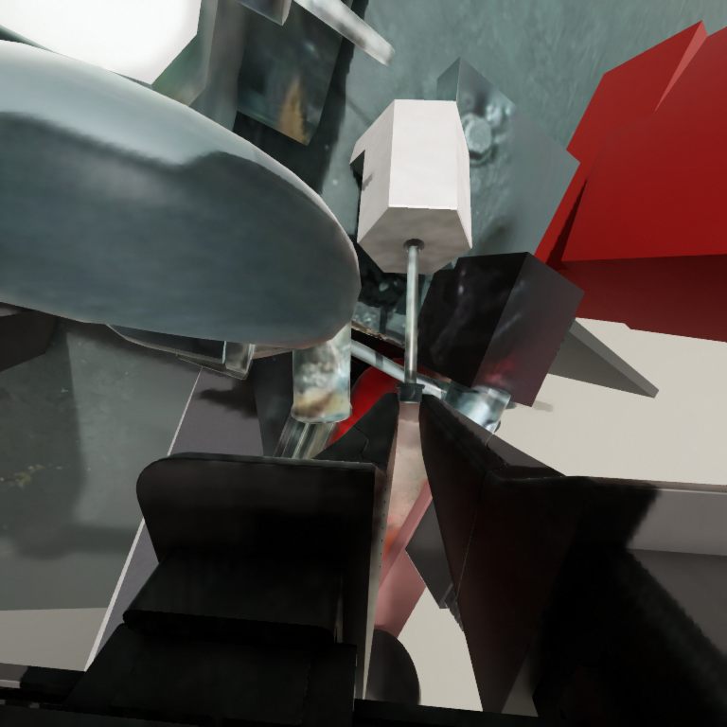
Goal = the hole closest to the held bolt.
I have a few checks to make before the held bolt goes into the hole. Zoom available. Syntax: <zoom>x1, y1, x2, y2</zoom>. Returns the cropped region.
<zoom>350, 210, 470, 330</zoom>
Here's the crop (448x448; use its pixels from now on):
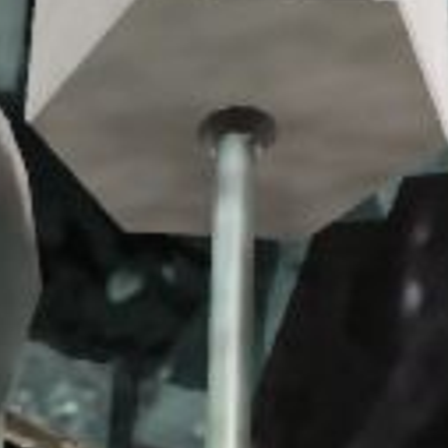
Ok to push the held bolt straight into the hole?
No. Tilt the held bolt's rear end 4 degrees toward the viewer, pivoting on its leading end. Then slide it straight in.
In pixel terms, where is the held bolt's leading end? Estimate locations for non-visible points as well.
(235, 141)
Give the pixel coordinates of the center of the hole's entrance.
(237, 133)
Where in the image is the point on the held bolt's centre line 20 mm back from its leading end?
(231, 318)
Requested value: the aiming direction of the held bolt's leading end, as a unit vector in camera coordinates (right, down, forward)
[0.05, -0.98, 0.19]
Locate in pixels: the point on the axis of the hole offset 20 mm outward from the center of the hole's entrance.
(232, 301)
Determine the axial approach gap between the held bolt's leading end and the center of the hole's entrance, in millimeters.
1.2
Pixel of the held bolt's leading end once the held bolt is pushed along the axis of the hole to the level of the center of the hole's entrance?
(235, 132)
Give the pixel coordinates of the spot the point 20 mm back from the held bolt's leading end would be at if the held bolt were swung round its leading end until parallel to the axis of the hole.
(230, 311)
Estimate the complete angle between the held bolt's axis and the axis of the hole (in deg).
4
